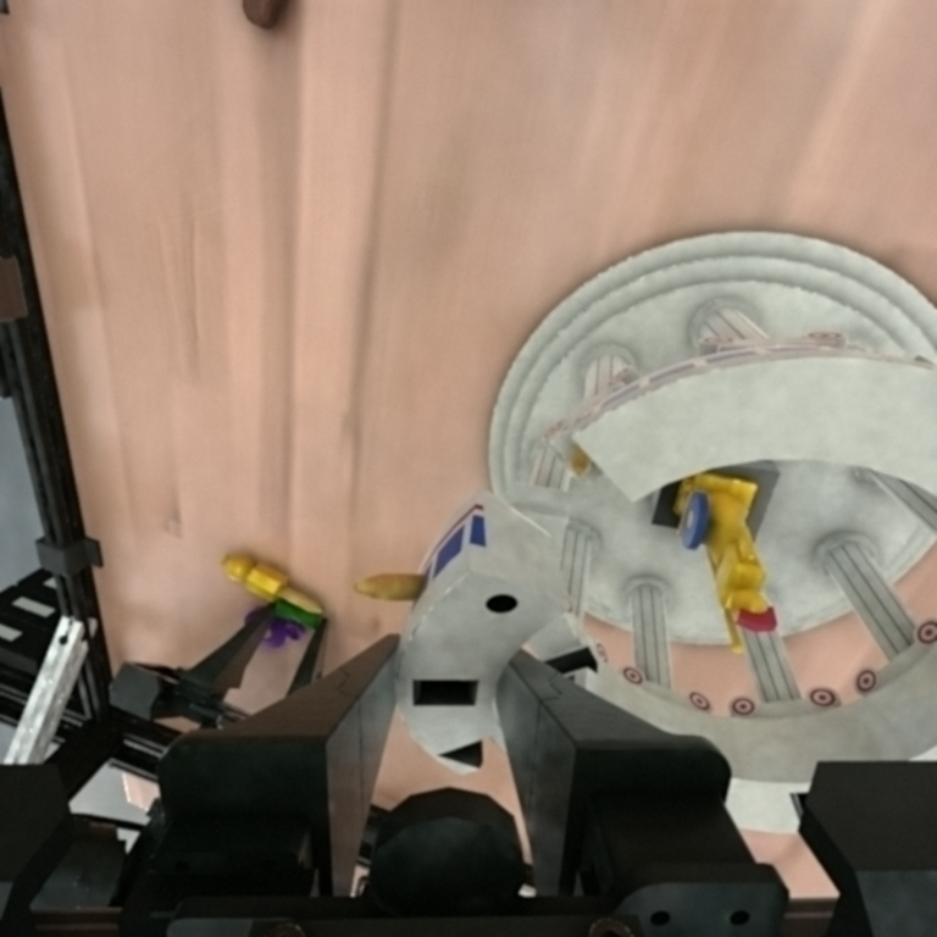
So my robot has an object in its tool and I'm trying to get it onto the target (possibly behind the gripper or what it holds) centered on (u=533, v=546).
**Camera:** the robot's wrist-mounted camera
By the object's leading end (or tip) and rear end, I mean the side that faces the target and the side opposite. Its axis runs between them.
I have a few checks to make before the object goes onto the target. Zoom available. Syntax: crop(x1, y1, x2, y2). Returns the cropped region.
crop(200, 310, 680, 790)
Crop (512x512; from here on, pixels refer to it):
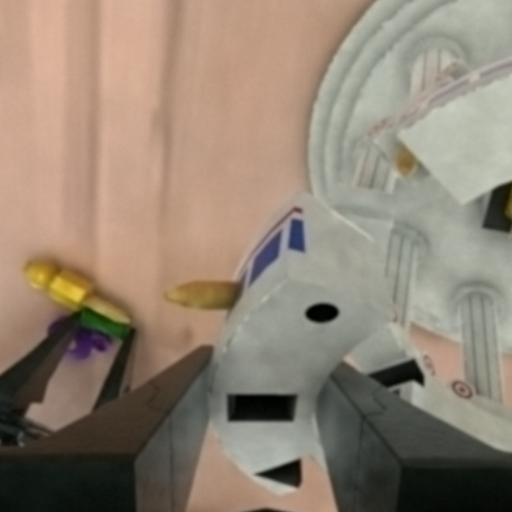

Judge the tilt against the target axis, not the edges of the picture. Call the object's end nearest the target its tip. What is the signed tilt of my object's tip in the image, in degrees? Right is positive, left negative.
-18.2°

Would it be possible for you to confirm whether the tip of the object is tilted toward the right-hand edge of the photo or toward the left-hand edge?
It is tilted toward the left-hand edge.

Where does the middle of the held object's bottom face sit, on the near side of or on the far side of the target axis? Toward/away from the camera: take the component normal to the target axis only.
far side

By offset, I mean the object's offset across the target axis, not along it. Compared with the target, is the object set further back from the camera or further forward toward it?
Further back

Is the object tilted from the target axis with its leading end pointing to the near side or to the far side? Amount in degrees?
11.8° to the near side

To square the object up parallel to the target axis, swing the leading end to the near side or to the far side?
far side

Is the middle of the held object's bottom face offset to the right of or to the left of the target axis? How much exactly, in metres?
0.0141 m left

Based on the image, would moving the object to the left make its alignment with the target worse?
Yes
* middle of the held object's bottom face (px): (289, 323)
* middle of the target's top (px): (356, 252)
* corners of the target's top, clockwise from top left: (330, 208), (393, 220), (380, 294), (321, 281)
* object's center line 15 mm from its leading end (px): (290, 368)
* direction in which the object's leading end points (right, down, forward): [-0.03, -0.64, 0.77]
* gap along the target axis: 0.0437 m
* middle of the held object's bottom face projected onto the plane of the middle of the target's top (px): (317, 247)
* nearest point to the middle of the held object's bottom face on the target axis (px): (336, 330)
